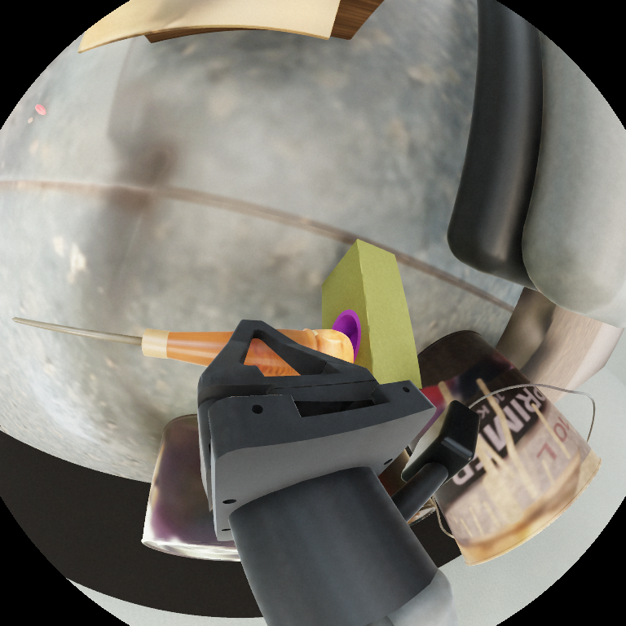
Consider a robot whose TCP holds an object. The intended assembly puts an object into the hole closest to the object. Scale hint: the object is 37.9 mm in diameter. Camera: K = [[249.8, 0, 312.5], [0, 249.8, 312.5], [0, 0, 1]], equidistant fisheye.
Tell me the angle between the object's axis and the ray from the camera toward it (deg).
61
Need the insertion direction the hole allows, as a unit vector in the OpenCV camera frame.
[0.91, 0.22, 0.34]
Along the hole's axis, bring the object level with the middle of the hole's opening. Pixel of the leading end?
x=344, y=358
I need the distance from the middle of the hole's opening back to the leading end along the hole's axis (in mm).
1.3
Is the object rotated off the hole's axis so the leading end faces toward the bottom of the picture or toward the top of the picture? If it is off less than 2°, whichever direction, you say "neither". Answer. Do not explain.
up
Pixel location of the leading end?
x=343, y=358
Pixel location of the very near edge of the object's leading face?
x=355, y=360
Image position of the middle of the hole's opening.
x=342, y=342
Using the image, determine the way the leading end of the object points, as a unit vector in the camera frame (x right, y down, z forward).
[0.92, 0.11, 0.37]
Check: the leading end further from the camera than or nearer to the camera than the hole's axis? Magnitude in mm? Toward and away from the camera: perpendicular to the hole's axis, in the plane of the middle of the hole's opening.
7.9 mm nearer
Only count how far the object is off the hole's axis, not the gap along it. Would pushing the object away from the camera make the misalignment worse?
No
